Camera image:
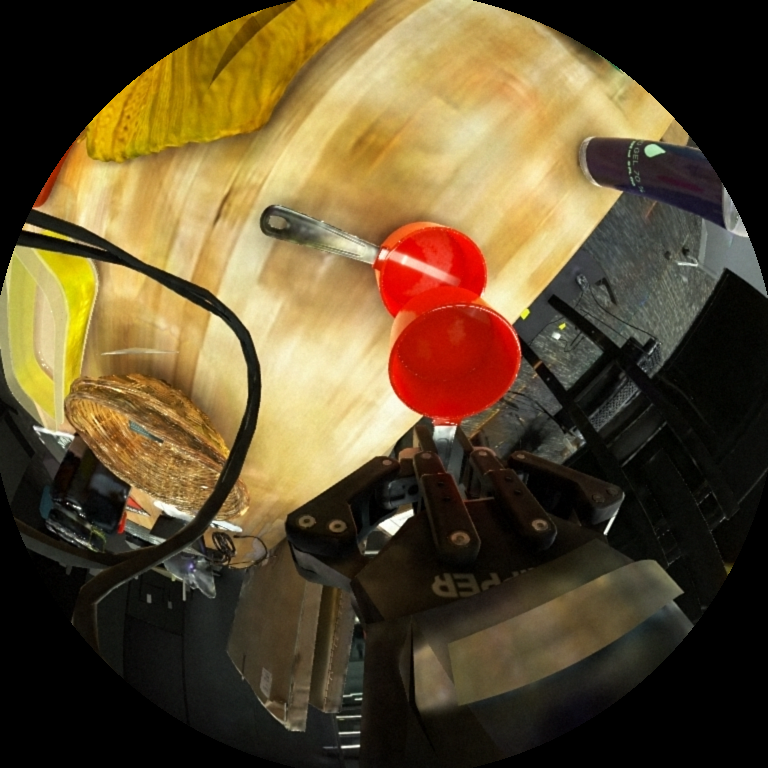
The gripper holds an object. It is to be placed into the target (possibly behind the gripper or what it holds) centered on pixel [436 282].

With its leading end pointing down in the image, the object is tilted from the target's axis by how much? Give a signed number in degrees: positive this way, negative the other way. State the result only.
5.0
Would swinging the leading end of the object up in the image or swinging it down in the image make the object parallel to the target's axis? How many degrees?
up, 5.0°
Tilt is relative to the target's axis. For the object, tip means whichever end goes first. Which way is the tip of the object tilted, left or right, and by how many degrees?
Right, 7.6 degrees
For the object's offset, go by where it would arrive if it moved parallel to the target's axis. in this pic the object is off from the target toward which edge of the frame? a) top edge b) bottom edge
b
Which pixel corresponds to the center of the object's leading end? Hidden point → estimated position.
[444, 337]
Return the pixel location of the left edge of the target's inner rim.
[382, 283]
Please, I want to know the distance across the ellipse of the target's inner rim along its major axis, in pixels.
104 px
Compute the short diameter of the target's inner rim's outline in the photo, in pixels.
96 px
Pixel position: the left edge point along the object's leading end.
[390, 337]
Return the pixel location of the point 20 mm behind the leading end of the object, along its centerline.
[452, 355]
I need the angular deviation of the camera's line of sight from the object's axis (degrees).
28.2°
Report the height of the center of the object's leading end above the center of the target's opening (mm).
38 mm
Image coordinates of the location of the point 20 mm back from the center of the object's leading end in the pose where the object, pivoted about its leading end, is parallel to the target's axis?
[457, 358]
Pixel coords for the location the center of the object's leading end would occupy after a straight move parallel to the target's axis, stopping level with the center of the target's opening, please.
[426, 308]
